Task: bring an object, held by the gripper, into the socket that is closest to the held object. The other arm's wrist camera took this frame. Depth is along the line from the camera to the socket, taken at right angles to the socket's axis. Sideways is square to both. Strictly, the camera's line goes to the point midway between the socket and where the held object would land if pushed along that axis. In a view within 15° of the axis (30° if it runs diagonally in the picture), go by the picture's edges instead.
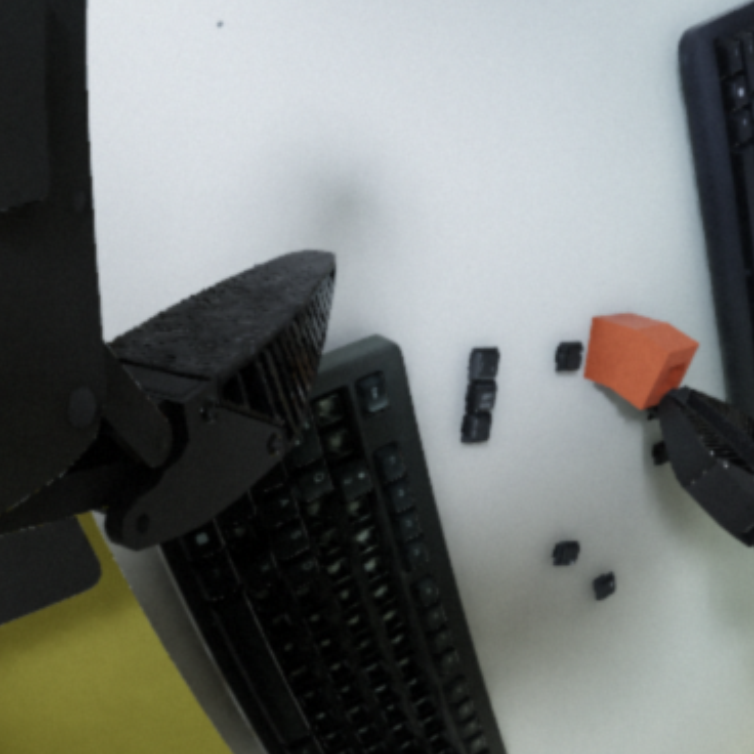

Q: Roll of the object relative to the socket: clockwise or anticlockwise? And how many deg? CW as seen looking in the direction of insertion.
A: Hard to tell from this view: somewhere between 0° and 32° anticlockwise. A closer look or another angle would help.
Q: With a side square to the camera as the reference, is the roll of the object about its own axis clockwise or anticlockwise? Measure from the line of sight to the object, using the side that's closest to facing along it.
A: Anticlockwise
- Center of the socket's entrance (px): [670, 379]
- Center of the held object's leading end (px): [666, 396]
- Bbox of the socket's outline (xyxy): [654, 362, 686, 396]
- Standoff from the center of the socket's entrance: 0.003 m
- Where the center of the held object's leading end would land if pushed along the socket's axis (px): [662, 393]
